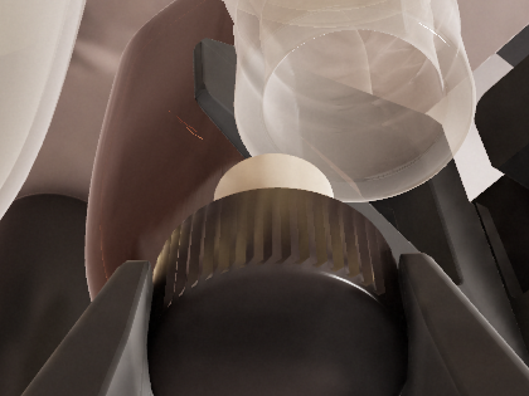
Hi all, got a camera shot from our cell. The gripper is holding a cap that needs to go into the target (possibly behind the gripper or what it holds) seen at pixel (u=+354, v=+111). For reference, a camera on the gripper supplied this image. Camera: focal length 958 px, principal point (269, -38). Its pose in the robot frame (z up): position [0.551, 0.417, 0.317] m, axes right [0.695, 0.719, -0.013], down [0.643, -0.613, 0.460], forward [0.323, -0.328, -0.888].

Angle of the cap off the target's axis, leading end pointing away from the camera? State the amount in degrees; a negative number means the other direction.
2
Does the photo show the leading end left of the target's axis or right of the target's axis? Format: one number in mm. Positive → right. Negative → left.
-10.7
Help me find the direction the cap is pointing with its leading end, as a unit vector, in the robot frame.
[0.00, -0.04, -1.00]
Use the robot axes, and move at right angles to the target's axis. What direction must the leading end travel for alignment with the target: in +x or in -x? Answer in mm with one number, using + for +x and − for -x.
-2.4
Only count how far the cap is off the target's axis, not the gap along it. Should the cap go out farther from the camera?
No
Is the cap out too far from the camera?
Yes
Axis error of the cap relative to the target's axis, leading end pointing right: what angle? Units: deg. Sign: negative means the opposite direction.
-2
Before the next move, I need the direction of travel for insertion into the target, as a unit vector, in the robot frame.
[0.00, 0.00, -1.00]
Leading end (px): (273, 197)
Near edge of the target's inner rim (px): (353, 31)
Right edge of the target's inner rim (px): (448, 107)
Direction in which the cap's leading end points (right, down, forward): [-0.01, -0.43, 0.90]
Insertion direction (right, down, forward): [0.01, -0.46, 0.89]
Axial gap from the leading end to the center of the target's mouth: 1.0 mm
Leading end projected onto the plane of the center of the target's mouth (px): (273, 192)
